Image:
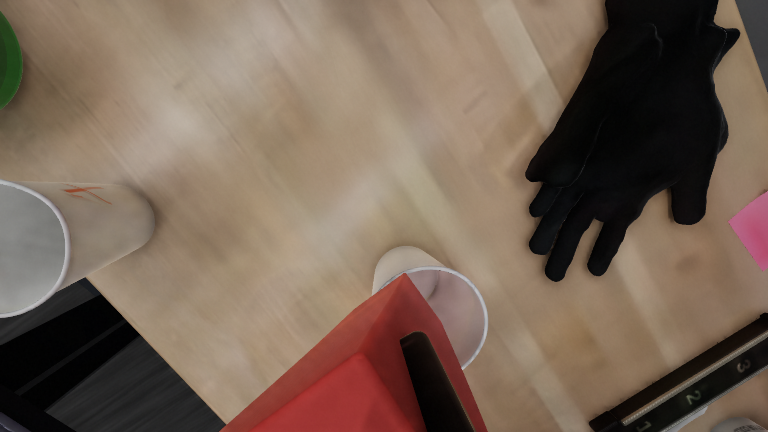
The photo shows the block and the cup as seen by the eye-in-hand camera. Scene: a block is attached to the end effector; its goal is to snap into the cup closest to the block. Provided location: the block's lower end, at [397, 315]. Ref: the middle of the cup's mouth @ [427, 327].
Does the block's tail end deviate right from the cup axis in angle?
No
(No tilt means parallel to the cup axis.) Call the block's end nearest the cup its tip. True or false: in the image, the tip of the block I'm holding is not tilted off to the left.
True
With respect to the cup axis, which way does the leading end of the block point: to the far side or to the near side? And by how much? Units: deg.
Far side, 19.5°
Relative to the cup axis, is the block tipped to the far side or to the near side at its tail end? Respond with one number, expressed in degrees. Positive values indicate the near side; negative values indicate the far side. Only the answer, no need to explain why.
+19.5
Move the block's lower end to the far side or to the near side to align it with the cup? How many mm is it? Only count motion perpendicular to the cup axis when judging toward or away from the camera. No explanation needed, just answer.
Far side, 19.7 mm
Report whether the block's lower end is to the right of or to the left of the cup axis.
Left
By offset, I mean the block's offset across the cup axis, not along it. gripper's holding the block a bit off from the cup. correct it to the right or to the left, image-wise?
to the right
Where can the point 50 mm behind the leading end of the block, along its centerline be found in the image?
[391, 339]
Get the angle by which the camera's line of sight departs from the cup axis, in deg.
32.4°
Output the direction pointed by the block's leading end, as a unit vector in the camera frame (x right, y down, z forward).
[0.10, 0.13, 0.99]
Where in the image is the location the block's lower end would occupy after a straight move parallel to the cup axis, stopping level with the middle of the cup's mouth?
[395, 308]
